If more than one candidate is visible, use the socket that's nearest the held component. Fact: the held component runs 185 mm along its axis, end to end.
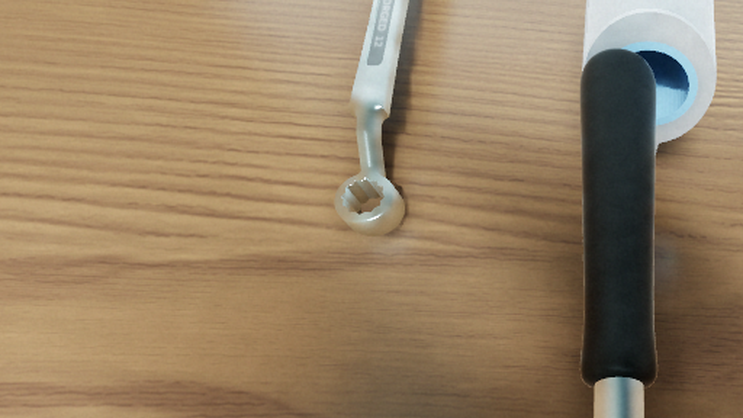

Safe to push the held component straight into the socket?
No. Shift the held component 8.1 mm right and 3.6 mm to the far side. Then guide it straight in.
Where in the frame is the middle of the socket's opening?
[649, 87]
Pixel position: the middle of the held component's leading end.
[618, 73]
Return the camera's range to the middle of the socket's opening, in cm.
14.5 cm
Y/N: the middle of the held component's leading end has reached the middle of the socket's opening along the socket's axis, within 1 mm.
Yes
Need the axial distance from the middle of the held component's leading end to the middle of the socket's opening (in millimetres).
0.5
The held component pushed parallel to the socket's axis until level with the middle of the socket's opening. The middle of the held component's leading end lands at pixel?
[618, 72]
